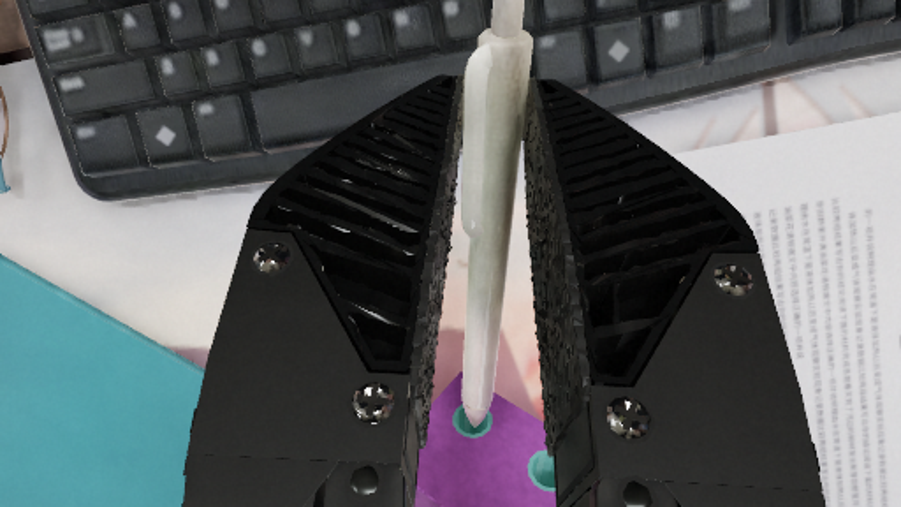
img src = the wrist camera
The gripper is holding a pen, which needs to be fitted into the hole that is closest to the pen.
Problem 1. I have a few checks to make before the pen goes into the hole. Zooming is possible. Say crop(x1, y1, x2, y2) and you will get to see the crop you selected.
crop(390, 300, 570, 480)
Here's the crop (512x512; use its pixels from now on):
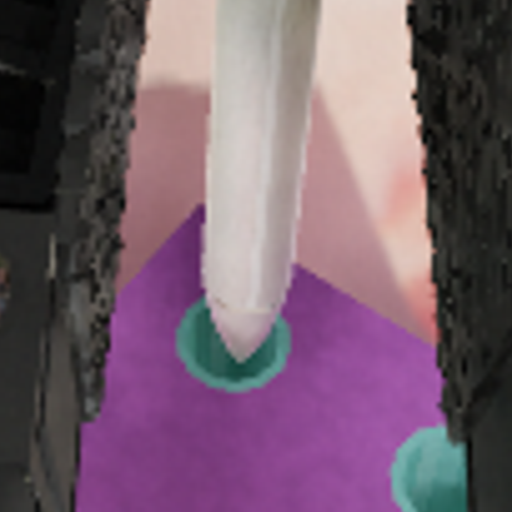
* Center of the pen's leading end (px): (240, 356)
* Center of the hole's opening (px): (233, 339)
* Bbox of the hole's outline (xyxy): [187, 299, 279, 380]
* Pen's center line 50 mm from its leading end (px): (260, 91)
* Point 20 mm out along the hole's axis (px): (237, 248)
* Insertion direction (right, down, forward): [0.00, 0.74, 0.67]
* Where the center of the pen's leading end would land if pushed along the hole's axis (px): (239, 369)
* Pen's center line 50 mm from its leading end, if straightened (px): (254, 96)

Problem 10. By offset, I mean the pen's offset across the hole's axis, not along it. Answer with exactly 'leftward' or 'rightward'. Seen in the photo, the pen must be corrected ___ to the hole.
leftward

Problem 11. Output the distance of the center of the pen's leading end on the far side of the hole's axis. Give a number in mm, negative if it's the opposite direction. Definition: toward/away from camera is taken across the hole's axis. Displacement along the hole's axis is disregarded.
-4

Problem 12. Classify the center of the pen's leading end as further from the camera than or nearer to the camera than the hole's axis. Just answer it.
Nearer

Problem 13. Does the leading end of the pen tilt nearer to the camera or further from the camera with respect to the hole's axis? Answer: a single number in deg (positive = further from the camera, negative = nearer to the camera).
-1
